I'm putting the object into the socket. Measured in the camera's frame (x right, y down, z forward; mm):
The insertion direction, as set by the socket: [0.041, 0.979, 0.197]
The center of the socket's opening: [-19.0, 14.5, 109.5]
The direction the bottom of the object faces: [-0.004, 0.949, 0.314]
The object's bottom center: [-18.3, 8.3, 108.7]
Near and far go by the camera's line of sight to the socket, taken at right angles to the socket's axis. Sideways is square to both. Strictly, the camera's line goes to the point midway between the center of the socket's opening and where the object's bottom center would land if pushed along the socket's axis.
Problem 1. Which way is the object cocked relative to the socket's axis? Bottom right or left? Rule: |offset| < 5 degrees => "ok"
ok
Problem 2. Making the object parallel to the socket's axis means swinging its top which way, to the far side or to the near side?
Far side
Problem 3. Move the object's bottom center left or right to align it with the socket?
Left
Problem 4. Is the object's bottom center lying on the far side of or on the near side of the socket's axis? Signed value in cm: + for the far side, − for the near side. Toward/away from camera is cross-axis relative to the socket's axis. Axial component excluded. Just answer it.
0.03
